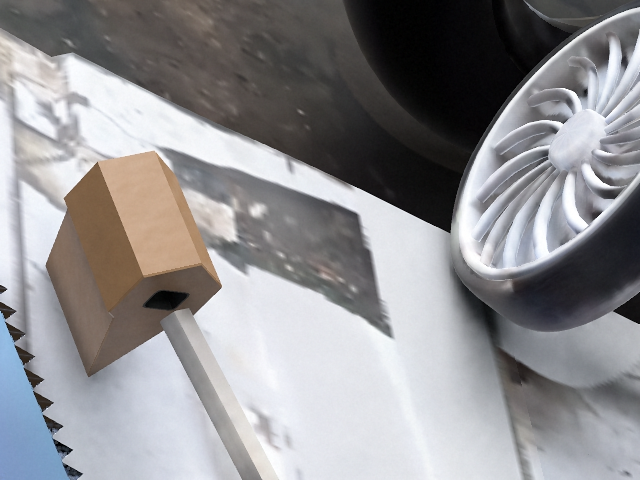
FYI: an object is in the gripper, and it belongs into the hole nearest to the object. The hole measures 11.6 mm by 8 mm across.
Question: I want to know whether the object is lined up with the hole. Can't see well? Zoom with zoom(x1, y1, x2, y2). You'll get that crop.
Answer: zoom(130, 270, 270, 410)
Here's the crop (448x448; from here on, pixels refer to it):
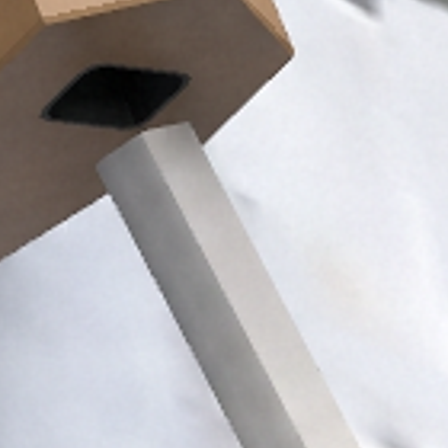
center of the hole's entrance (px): (115, 97)
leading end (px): (139, 139)
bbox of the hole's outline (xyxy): [39, 64, 190, 129]
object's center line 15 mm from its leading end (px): (216, 286)
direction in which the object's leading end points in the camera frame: [-0.47, -0.84, 0.26]
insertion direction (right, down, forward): [-0.36, -0.80, 0.48]
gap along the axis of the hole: 4.0 mm
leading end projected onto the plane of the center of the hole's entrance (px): (124, 102)

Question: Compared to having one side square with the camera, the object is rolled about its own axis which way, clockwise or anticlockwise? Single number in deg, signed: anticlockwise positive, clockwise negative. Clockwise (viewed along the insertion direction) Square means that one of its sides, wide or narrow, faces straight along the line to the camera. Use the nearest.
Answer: 28

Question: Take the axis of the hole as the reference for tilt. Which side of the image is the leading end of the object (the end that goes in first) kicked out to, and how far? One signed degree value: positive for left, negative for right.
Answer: 5°

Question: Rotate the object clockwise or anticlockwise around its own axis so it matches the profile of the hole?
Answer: anticlockwise

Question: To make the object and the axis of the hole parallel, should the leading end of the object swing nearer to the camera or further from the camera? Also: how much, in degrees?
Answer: 13° further
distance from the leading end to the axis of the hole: 1.7 mm
